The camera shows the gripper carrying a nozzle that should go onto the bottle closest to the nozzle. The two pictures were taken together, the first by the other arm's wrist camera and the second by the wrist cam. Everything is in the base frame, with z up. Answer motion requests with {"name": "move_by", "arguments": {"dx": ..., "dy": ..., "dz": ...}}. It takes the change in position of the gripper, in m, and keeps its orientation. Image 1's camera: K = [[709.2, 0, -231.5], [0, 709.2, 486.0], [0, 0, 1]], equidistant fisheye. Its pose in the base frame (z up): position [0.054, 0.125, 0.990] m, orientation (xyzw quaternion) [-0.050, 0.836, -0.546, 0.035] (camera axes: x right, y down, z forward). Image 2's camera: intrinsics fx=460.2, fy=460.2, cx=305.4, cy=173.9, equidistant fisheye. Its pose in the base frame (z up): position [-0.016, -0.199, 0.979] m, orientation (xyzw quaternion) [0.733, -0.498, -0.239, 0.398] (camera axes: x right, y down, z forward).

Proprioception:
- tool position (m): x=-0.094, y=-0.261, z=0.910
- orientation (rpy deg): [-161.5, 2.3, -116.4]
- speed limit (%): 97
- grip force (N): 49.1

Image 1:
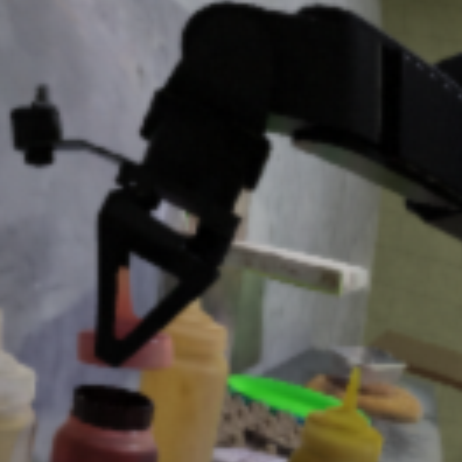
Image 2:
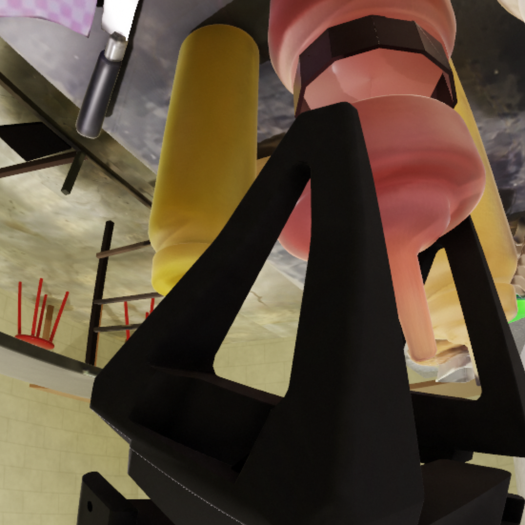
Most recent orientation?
[-161.5, 2.3, -116.4]
